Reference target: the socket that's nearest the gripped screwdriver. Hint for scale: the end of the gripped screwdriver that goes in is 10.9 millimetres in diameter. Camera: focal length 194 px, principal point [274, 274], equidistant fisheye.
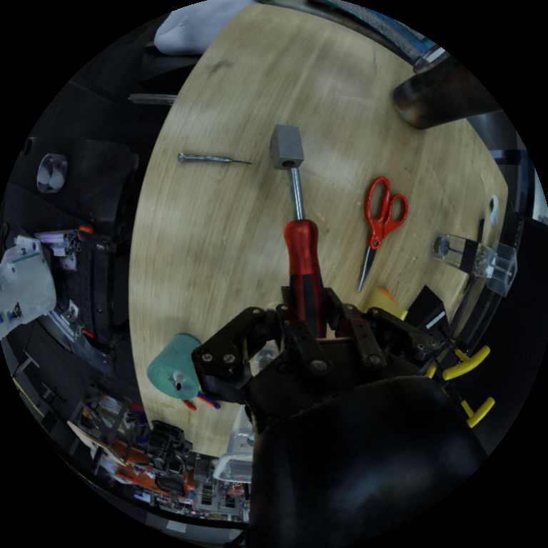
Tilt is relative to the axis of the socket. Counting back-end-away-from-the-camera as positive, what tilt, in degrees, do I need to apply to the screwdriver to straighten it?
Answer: -2 degrees
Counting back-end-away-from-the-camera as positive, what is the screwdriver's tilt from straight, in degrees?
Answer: 2 degrees
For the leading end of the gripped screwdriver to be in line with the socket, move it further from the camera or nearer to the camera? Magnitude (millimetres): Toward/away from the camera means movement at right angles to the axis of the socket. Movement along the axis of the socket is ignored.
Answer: 7 mm nearer
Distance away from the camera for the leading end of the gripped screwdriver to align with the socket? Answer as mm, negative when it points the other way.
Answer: -7
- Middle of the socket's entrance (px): [288, 163]
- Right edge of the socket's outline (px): [295, 163]
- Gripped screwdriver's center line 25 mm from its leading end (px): [296, 195]
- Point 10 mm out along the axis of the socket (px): [289, 173]
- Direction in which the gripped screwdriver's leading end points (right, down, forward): [-0.09, -0.99, -0.04]
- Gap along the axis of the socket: 3 mm
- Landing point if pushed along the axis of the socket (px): [292, 167]
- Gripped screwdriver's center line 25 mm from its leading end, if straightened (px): [295, 195]
